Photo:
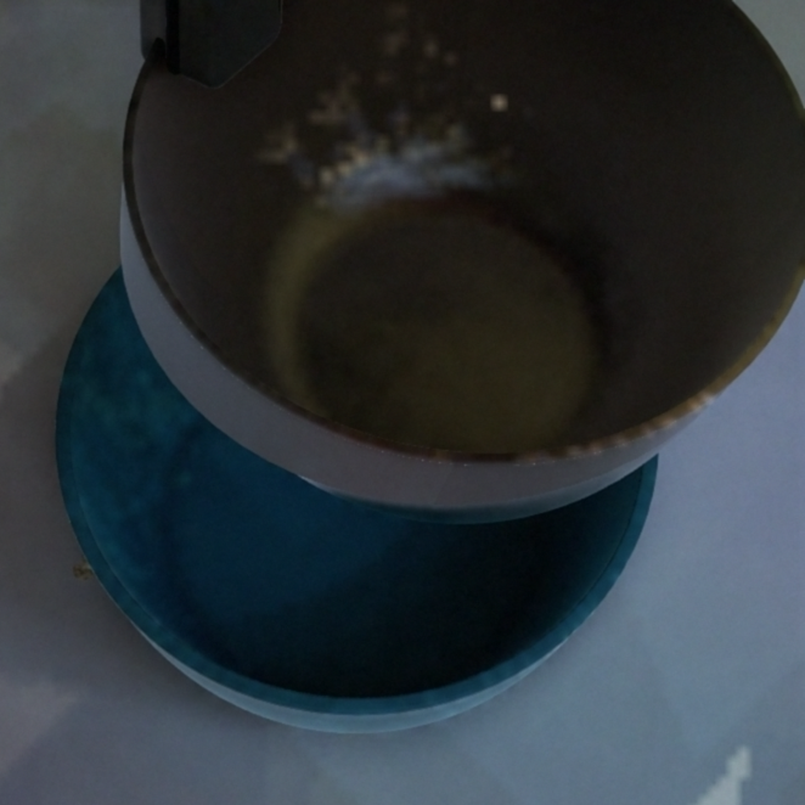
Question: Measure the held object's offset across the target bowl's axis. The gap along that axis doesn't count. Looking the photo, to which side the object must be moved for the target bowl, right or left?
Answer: Left

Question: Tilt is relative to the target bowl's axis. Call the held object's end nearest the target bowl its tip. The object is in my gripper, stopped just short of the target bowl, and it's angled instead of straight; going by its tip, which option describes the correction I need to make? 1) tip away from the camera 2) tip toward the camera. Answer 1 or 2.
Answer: 1

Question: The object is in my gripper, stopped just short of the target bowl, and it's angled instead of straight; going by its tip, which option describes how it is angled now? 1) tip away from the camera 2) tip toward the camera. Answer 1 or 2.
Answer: 2

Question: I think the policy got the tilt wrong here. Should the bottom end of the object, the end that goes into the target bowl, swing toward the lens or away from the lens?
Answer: away

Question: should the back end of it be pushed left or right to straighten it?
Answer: left

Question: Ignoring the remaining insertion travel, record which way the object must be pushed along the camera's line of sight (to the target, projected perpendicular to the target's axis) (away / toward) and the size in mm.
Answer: Toward, 10 mm
